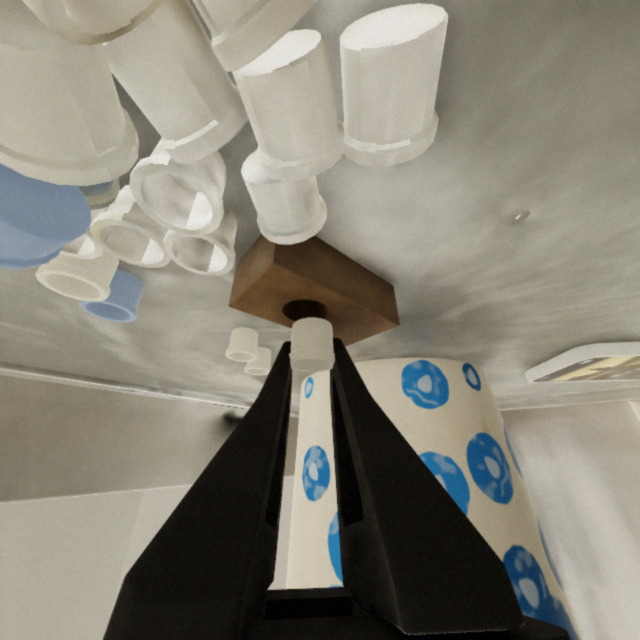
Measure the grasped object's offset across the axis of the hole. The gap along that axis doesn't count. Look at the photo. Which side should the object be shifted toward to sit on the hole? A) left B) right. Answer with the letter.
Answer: A
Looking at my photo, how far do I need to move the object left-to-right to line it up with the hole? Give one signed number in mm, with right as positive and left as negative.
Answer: -3 mm
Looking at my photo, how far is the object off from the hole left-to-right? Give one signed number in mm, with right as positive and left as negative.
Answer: +3 mm
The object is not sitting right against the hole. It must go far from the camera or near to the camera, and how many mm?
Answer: Near to the camera, by 9 mm.
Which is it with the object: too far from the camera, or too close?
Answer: Too far from the camera, 9 mm.
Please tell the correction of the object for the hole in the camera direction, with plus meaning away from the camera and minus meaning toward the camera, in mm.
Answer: -9 mm
